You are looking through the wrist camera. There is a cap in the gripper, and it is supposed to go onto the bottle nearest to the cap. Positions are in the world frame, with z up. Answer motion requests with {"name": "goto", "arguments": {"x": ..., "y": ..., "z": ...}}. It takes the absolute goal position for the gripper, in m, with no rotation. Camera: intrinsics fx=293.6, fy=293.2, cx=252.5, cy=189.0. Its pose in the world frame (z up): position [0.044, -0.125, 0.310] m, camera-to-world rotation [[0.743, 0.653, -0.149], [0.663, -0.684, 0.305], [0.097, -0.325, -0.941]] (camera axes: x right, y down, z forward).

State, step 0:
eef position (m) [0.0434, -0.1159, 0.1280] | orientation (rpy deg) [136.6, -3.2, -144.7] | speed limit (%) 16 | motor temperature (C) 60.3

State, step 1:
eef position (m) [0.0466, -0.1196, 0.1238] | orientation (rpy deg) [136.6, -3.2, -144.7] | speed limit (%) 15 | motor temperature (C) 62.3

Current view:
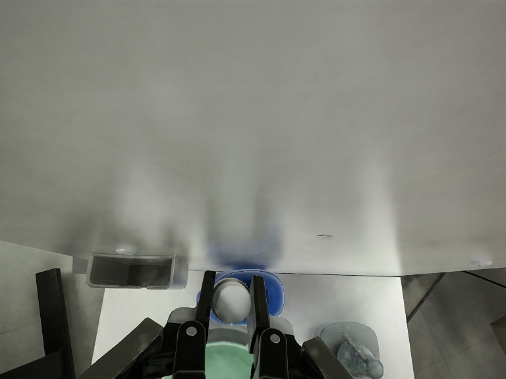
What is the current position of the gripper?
[0.0466, -0.1196, 0.1238]
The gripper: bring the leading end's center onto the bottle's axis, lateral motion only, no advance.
{"name": "goto", "arguments": {"x": 0.0574, "y": -0.1094, "z": 0.1238}}
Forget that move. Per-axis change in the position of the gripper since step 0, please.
[0.0032, -0.0037, -0.0042]
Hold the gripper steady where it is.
{"name": "goto", "arguments": {"x": 0.0466, "y": -0.1196, "z": 0.1238}}
